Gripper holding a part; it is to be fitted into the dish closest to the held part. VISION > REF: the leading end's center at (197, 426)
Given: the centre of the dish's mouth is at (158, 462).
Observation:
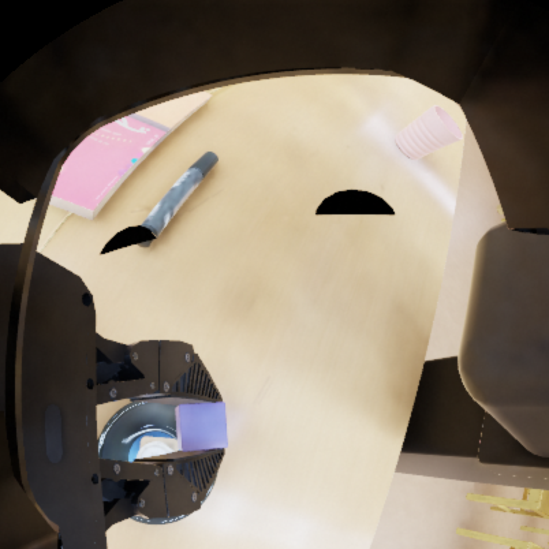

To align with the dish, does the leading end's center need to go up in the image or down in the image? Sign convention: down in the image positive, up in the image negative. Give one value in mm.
25

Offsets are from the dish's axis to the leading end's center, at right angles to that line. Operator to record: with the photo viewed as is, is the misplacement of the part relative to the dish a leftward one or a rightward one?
Rightward

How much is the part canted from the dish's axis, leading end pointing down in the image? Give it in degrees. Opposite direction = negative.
0.3

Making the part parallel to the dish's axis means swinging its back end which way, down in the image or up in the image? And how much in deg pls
down, 0.3 degrees

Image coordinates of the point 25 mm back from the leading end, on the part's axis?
(203, 426)

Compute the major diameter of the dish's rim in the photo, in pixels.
116 px

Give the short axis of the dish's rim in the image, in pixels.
111 px

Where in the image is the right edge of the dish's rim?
(213, 460)

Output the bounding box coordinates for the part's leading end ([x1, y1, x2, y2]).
[175, 405, 218, 449]

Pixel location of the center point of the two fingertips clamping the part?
(204, 426)

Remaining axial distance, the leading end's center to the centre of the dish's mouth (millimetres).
Can't tell exactly from nearly end-on: probably 8 to 34 mm. A look from the side would help.

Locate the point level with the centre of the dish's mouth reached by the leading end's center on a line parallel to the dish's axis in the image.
(191, 427)

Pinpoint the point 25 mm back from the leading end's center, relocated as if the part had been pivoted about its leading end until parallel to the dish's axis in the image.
(206, 426)
